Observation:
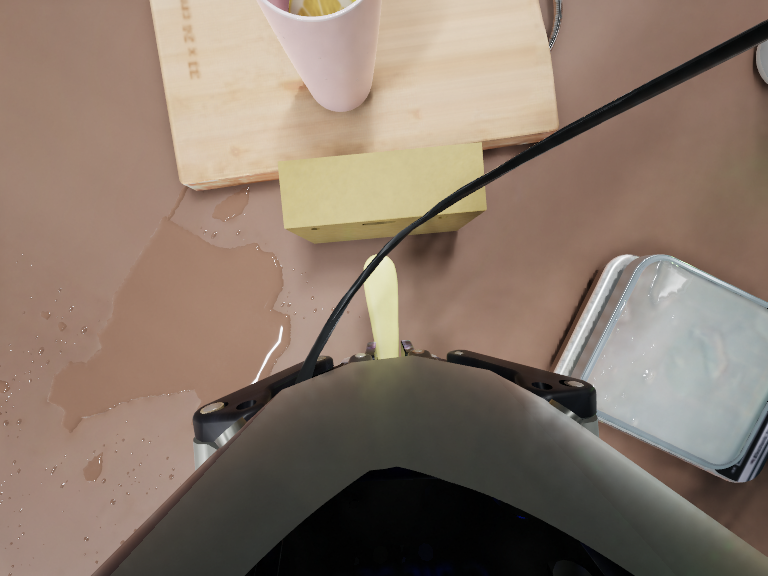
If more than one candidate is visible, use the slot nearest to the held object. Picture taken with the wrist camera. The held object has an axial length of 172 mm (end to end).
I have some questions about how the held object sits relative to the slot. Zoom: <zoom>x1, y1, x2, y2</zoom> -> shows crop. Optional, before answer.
<zoom>270, 180, 460, 370</zoom>
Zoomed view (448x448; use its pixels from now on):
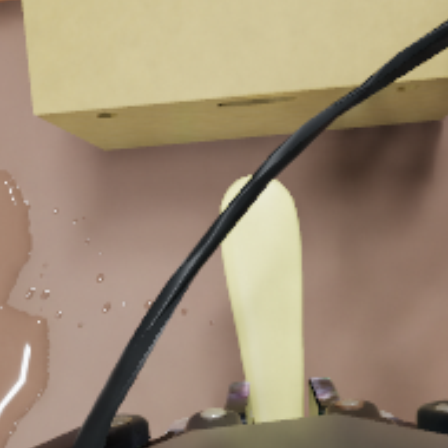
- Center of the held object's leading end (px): (254, 175)
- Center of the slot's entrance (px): (256, 101)
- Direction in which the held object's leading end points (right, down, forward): [-0.09, -1.00, -0.01]
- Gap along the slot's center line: 22.0 mm
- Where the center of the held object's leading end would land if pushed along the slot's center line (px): (247, 98)
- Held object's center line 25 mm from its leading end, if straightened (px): (261, 261)
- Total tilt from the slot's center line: 1 degree
